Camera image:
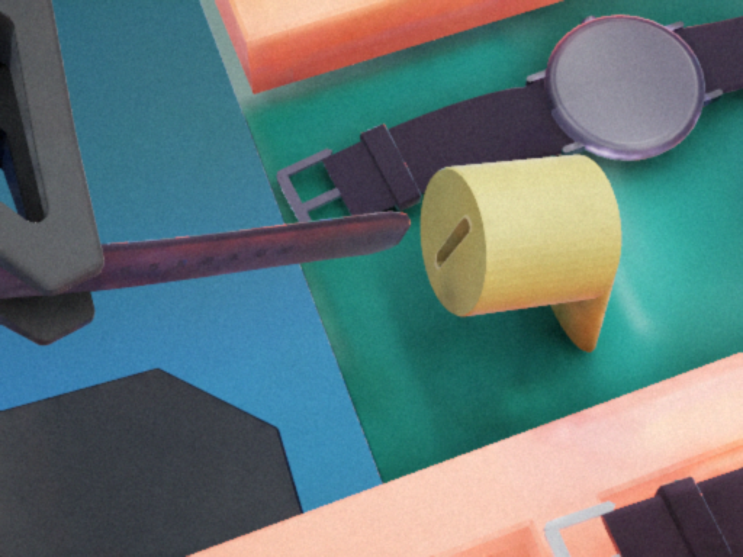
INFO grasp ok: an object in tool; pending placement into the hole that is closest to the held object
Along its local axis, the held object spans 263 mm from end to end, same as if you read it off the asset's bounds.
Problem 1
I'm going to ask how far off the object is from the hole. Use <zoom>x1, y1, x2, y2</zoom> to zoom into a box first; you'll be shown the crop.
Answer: <zoom>70, 50, 470, 450</zoom>
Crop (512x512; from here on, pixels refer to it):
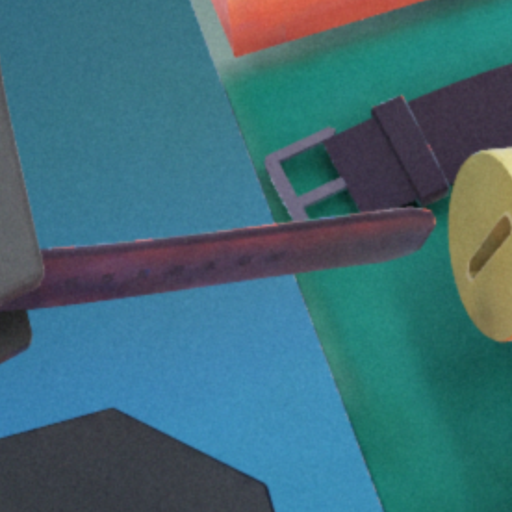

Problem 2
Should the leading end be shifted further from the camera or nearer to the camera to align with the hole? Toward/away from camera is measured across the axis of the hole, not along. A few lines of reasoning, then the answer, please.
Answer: Leading end at [426, 231], hole at [488, 246]
Gap along the axis ≈ 10.7 mm
Pushed straight in, it lands at [477, 226]
Its miss has a component of 8.7 px further from the camera
Scale that way ≈ 2.27 px/mm
Offset = 8.7 / 2.27 = 3.8 mm
=> Nearer

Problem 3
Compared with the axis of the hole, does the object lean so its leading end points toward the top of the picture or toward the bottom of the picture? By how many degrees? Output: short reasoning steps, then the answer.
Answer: Leading end at [426, 231]
50 mm back along its center line: [172, 254]
If it were straight, that would be at [174, 260]
The difference has a component of 5.9 px toward the top of the picture
At about 5.56 px/mm, that's 5.9 / 5.56 = 1.1 mm
Its rear end leans asin(1.1 / 50) = 1° that way, so its leading end points toward the bottom of the picture
=> 1° down

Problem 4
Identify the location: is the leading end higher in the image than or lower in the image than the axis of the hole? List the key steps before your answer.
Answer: Leading end at [426, 231], hole at [488, 246]
Gap along the axis ≈ 10.7 mm
Pushed straight in, it lands at [477, 226]
Its miss has a component of 21.7 px toward the top of the picture
Scale that way ≈ 5.23 px/mm
Offset = 21.7 / 5.23 = 4.1 mm
=> Higher

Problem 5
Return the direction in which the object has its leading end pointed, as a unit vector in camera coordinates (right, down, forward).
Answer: [0.93, -0.09, 0.37]
